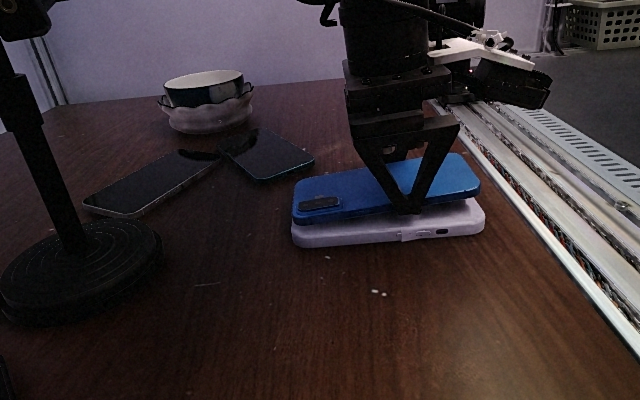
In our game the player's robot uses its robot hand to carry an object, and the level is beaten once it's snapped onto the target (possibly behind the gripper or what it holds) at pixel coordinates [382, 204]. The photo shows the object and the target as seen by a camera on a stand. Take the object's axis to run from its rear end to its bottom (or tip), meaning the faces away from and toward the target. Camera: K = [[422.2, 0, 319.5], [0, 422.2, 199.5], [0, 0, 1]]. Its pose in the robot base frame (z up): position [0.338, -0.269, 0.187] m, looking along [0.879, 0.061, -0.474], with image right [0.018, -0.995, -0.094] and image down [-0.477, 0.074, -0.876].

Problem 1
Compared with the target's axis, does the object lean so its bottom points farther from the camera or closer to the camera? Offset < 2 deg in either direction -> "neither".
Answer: neither
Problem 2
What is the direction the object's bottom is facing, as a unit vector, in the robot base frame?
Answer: [0.01, -0.11, -0.99]
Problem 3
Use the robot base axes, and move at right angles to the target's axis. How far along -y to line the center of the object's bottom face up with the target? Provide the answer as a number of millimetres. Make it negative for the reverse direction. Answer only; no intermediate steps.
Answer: 1
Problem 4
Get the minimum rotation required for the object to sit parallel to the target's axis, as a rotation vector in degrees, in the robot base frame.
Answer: [6, 0, 0]
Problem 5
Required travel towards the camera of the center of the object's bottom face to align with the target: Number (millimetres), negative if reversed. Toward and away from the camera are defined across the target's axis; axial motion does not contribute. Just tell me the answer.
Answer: 5
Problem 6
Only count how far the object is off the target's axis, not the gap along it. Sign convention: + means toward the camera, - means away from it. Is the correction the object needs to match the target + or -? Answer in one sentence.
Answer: The correction is +.
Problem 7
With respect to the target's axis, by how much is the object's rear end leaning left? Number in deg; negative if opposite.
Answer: 6
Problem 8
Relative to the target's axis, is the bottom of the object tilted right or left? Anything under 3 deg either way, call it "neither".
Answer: right
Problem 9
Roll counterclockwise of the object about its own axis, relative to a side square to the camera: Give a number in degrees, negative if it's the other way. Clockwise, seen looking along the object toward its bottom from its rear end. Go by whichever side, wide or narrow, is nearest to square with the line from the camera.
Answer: 3
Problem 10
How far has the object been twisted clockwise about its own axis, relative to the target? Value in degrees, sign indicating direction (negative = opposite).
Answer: 1
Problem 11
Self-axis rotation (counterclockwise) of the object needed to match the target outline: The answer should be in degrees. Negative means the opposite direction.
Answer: 1
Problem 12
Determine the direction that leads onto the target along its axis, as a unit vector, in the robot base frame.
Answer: [0.00, 0.00, -1.00]
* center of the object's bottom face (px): [381, 191]
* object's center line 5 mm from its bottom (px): [380, 185]
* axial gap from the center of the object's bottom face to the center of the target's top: 10 mm
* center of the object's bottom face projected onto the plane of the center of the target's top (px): [381, 202]
